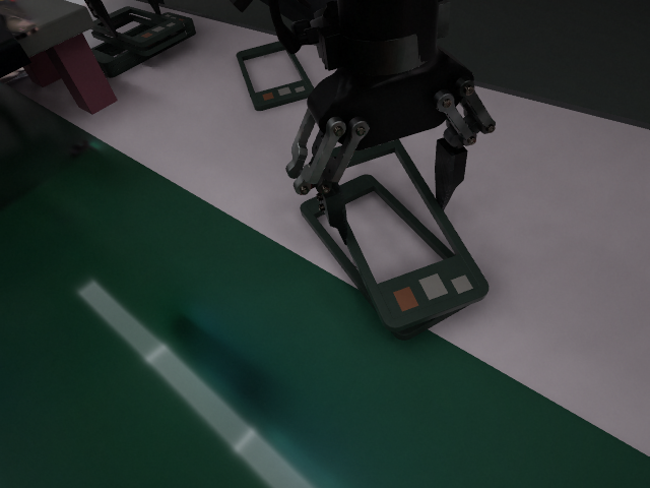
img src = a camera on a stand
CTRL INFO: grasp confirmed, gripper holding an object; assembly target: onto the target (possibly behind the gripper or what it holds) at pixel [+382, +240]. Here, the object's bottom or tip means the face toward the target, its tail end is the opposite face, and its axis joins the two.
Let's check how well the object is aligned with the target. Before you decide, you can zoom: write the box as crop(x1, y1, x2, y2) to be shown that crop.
crop(230, 80, 590, 440)
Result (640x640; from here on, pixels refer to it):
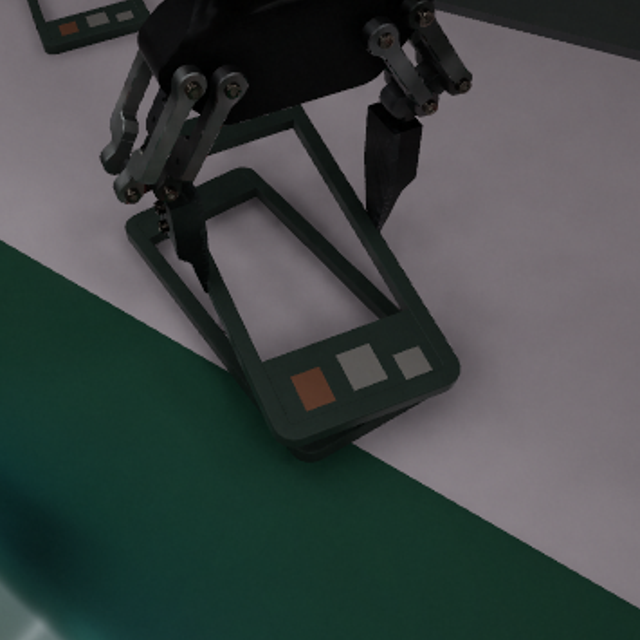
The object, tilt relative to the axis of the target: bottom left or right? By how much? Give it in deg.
left, 4 deg
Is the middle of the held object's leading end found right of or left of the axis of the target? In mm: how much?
right, 7 mm
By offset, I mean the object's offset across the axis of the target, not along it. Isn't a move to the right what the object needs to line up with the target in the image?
No
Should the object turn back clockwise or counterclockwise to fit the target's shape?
counterclockwise
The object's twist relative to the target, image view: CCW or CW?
CW
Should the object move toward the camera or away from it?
away
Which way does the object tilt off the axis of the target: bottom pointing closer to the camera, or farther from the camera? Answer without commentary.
farther
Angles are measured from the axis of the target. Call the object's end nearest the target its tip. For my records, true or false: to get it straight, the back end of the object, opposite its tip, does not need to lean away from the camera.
False
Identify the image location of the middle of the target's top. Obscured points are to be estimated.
(270, 285)
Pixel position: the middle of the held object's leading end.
(285, 250)
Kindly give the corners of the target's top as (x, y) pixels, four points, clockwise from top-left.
(118, 220), (246, 161), (464, 368), (303, 460)
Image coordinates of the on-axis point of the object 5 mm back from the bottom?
(285, 244)
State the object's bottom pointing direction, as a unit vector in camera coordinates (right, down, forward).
[0.08, 0.52, 0.85]
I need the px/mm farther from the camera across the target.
1.6
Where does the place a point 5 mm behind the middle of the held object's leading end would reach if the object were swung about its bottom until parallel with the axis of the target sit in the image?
(285, 242)
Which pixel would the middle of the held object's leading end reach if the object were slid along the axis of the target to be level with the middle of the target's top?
(287, 290)
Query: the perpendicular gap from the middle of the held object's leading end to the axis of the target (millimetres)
8 mm
